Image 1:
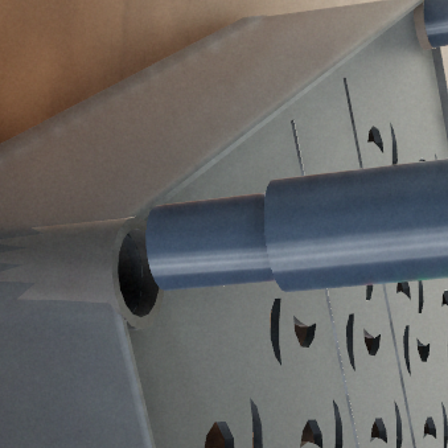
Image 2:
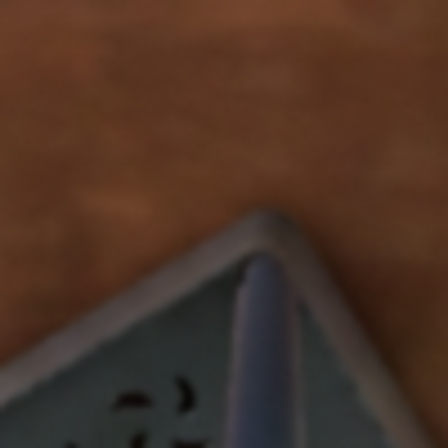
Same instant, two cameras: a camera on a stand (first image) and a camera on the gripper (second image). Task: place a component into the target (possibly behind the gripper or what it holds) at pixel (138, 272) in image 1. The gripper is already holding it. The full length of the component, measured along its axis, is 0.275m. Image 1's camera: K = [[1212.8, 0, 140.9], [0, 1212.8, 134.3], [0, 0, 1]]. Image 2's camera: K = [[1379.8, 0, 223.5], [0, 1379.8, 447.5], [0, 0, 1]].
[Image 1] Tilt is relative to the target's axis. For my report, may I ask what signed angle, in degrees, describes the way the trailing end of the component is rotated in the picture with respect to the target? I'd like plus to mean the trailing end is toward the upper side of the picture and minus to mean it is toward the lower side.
+2°
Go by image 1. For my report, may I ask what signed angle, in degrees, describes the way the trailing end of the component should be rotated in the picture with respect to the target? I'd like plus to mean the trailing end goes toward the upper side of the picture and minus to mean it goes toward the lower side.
-2°
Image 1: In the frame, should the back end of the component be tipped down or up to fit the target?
down
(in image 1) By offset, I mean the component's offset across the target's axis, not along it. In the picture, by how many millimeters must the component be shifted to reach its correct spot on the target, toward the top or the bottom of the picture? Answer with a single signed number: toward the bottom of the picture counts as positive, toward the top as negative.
+3.4 mm
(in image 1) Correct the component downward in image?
Yes
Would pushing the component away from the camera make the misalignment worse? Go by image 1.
No
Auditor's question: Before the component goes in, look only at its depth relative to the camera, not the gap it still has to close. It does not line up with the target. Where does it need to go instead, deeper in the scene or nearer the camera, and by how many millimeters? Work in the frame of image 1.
Deeper in the scene, 0.8 mm
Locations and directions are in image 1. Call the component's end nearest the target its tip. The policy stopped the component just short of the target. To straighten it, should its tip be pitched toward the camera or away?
Its tip should be pitched away from the camera.
